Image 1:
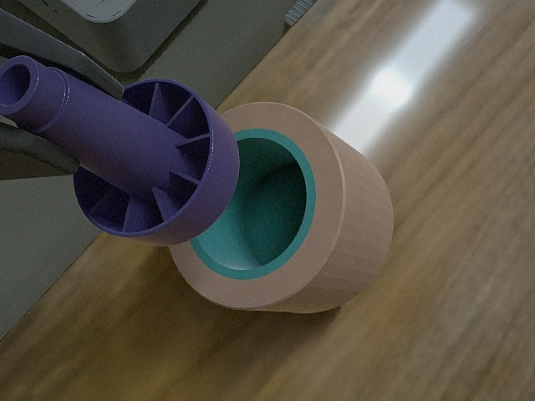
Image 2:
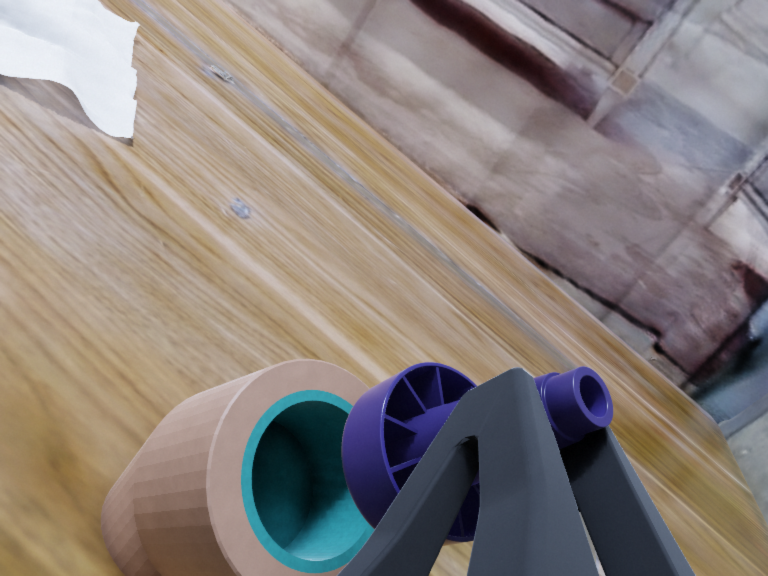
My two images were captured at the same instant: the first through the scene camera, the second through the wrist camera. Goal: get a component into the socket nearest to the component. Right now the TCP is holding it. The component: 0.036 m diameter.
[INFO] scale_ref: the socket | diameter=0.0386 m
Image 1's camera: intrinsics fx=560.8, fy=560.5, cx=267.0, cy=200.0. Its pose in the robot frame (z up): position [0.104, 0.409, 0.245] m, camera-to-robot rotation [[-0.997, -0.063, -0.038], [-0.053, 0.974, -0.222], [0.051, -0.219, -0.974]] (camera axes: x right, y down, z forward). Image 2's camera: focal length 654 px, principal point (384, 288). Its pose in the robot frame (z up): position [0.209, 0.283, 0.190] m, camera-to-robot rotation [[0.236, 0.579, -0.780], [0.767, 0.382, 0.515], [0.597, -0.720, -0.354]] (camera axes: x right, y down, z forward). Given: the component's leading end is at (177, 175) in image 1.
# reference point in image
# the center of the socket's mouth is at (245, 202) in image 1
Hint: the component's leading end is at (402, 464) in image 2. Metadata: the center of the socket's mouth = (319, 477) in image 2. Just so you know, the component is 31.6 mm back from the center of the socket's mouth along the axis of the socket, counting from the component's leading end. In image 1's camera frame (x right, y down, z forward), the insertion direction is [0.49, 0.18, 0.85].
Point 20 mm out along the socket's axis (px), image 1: (205, 188)
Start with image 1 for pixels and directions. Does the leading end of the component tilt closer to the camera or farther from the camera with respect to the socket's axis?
Farther
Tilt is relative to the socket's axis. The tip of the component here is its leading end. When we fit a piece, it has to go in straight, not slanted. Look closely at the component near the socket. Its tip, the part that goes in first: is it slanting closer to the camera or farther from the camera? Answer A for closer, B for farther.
B
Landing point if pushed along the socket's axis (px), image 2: (317, 476)
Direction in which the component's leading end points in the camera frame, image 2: [-0.62, 0.41, 0.67]
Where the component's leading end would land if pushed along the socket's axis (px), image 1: (246, 200)
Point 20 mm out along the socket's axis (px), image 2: (370, 470)
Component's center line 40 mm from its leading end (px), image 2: (547, 412)
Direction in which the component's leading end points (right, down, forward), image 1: [0.39, 0.25, 0.89]
